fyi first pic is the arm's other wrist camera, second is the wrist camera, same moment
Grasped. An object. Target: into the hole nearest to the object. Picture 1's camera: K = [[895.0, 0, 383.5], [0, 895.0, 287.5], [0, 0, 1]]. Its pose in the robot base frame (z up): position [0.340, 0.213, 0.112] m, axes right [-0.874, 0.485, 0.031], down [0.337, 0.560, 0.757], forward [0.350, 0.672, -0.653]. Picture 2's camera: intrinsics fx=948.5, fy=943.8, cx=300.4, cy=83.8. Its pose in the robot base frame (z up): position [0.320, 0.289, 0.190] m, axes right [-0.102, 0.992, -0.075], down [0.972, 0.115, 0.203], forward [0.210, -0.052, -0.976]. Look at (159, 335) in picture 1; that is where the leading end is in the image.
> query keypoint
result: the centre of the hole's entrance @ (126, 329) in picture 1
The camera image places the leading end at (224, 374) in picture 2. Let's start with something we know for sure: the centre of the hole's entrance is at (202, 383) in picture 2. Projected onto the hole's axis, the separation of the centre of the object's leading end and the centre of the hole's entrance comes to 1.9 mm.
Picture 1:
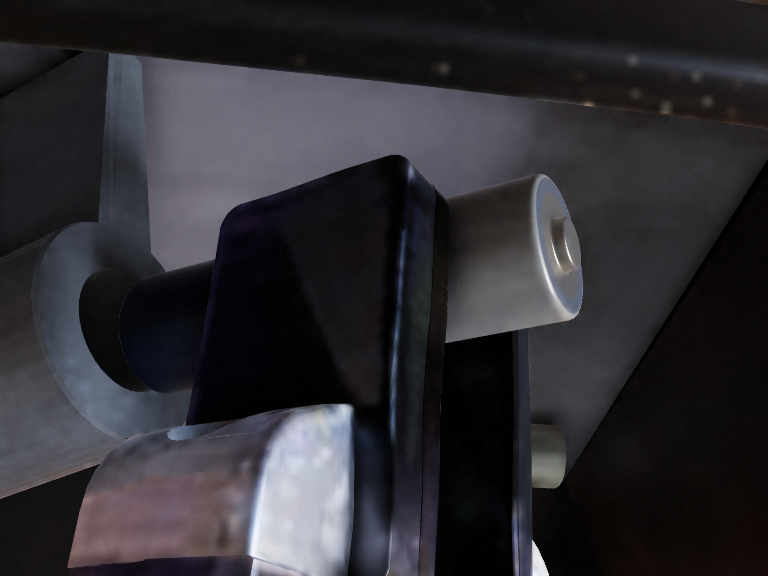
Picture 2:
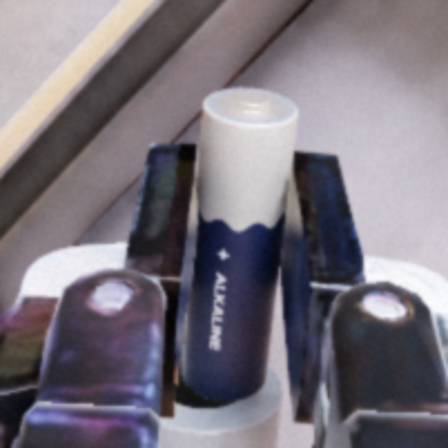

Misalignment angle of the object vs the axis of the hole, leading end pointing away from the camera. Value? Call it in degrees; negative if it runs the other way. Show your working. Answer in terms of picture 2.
If it were straight, the object would be seen about 60° from end-on
It's seen about 51° from end-on
Its rear end leans 60 - 51 = 9° nearer to the camera, so its leading end points further from the camera
Answer: 9

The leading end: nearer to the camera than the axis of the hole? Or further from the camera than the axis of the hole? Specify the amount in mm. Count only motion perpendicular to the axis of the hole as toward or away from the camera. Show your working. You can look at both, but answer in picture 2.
Picture 2: leading end at (224, 374), hole at (202, 383)
Picture 1: leading end at (159, 335), hole at (126, 329)
Let g be the gap along the axis, d the offset away from picture 2's camera, and s the offset to the right in picture 2
s ≈ 3.5 mm
In picture 2 it looks 1.7 mm out along the axis: 0.87 g + 0.5 d - 0.01 s = 1.7
In picture 1 it looks 2.1 mm across the axis (down is positive): -0.75 d + 0.66 s = 2.1
Solving: g = 1.8 mm, d = 0.3 mm
Answer: 0.3 mm further
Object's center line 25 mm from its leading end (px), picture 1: (340, 294)
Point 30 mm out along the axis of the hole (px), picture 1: (349, 236)
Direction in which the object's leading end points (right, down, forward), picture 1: [-0.88, 0.20, 0.44]
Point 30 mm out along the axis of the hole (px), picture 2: (217, 214)
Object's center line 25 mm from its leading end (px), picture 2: (237, 245)
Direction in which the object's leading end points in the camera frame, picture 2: [-0.11, 0.92, 0.37]
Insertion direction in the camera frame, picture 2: [-0.10, 0.97, 0.21]
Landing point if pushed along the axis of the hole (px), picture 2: (223, 384)
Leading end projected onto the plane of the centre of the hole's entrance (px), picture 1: (147, 340)
